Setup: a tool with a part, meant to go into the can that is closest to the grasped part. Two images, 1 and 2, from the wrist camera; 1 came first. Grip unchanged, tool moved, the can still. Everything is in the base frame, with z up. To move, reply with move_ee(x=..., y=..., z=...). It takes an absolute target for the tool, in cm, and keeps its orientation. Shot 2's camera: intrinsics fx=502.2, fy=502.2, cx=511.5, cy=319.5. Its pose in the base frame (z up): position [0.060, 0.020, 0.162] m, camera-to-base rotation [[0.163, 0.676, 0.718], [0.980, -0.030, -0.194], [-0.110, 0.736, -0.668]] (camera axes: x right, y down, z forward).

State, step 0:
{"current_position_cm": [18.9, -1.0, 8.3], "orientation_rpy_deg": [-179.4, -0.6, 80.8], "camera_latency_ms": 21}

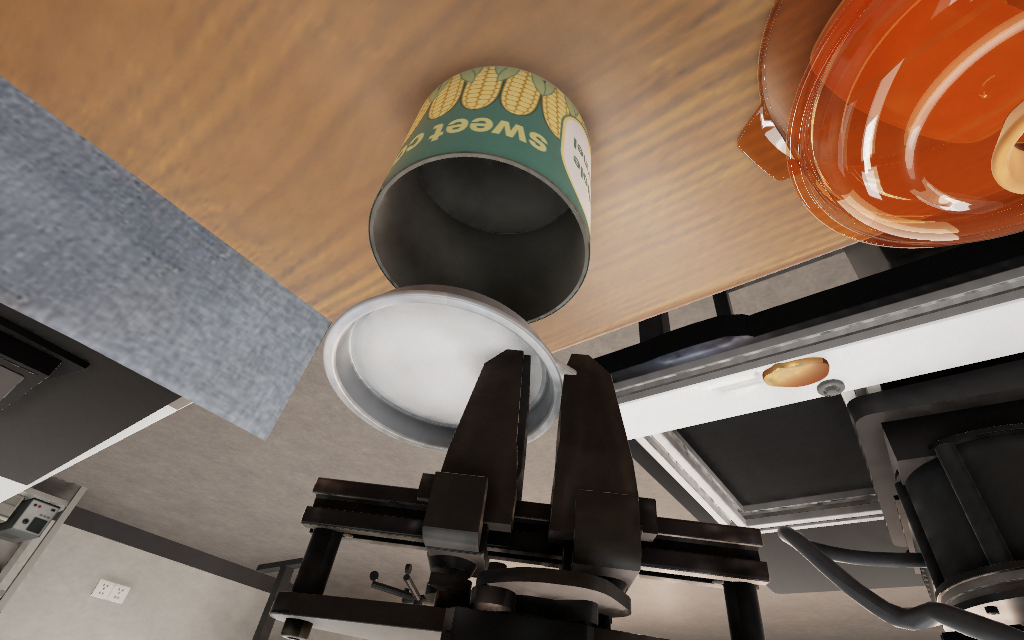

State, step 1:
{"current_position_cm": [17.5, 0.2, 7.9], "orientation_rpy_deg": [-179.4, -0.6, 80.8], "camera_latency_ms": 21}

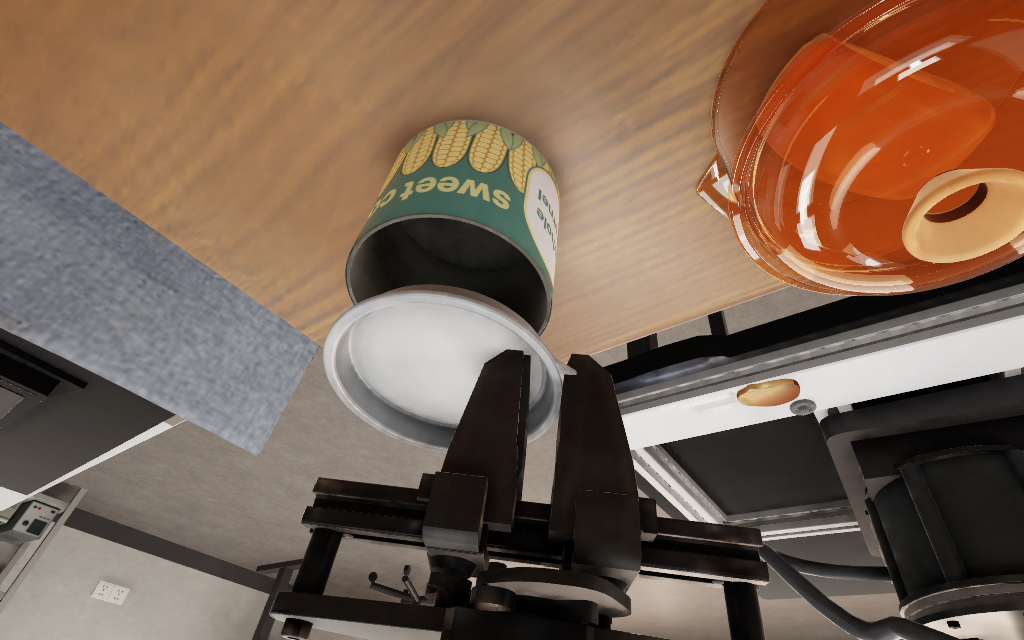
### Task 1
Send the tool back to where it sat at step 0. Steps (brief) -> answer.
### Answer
Now at [17.5, 0.2, 7.9]
Move by [1.4, -1.2, 0.4]
x: 17.5 + 1.4 = 18.9
y: 0.2 - 1.2 = -1.0
z: 7.9 + 0.4 = 8.3
Answer: move_ee(x=18.9, y=-1.0, z=8.3)
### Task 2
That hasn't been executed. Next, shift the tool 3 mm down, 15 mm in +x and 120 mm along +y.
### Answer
move_ee(x=19.0, y=12.2, z=7.6)
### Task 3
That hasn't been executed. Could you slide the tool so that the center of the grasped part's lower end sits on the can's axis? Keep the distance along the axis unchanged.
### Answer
move_ee(x=17.1, y=-0.2, z=7.9)
